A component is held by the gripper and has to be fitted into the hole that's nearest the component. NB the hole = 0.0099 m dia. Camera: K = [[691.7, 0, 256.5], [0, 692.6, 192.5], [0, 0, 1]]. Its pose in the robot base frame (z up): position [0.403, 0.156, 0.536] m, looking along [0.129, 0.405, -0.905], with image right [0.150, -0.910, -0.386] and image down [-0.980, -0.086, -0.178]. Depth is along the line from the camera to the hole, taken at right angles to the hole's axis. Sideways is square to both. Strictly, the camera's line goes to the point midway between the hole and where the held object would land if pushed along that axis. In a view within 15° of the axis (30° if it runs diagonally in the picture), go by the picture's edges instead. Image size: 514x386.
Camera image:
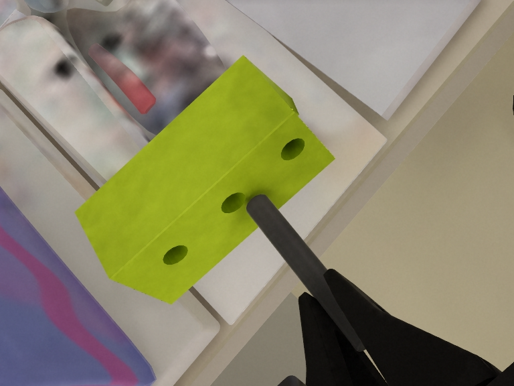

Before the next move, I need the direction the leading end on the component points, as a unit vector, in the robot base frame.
[0.63, 0.76, -0.17]

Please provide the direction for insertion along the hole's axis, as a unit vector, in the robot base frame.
[0.64, 0.74, -0.20]

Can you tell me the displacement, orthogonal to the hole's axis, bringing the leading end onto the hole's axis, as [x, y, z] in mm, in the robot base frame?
[-3.4, 4.4, 5.3]

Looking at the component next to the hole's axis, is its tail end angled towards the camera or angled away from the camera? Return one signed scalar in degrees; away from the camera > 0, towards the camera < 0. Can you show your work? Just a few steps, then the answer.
Leading end at [255, 202]
30 mm back along its center line: [303, 262]
If it were straight, that would be at [301, 262]
The difference has a component of 1.0 px away from the camera
At about 1.41 px/mm, that's 1.0 / 1.41 = 0.7 mm
Its tail end leans asin(0.7 / 30) = 1° that way, so its leading end points towards the camera
Answer: 1

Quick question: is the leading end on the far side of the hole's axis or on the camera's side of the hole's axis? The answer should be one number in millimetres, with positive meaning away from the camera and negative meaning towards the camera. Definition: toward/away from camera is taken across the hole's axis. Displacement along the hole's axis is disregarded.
4.1

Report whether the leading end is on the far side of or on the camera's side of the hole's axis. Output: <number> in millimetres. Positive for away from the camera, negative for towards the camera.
4.1

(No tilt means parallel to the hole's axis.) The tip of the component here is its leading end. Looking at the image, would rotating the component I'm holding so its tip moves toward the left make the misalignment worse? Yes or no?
Yes

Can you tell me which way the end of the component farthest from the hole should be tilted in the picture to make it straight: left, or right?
Left
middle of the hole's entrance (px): [233, 203]
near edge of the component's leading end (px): [251, 196]
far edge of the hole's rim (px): [238, 209]
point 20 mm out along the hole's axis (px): [261, 242]
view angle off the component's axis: 58 degrees

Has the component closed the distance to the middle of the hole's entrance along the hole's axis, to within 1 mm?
no
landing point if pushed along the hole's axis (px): [251, 197]
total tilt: 2 degrees
